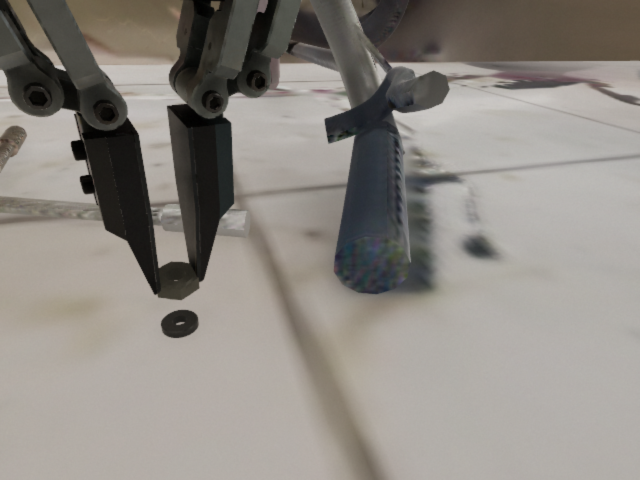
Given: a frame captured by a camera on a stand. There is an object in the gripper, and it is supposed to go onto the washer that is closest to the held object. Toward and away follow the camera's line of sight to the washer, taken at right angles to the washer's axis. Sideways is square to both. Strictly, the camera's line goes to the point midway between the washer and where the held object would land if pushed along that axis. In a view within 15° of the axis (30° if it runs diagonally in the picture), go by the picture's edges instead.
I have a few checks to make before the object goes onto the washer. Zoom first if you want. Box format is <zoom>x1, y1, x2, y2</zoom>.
<zoom>150, 250, 250, 350</zoom>
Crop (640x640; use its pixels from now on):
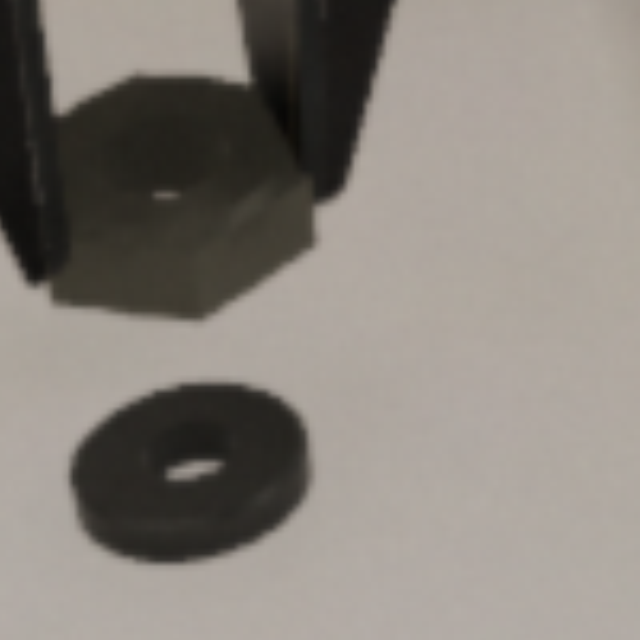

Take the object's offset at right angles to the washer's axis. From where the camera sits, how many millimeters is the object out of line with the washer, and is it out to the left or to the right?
1.0 mm, to the right

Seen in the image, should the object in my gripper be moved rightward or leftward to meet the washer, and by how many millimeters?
Leftward, 1.0 mm

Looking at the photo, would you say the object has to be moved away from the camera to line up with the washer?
No

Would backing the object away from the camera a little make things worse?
Yes

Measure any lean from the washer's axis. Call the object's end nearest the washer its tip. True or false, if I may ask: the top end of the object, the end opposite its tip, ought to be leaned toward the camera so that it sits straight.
False

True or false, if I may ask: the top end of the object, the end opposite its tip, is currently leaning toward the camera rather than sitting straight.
True
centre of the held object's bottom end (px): (174, 238)
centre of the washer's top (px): (188, 449)
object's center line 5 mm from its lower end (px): (165, 169)
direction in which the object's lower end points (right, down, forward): [-0.09, 0.82, 0.57]
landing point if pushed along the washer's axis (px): (201, 415)
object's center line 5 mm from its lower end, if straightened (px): (162, 163)
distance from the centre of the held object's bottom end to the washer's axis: 3.0 mm
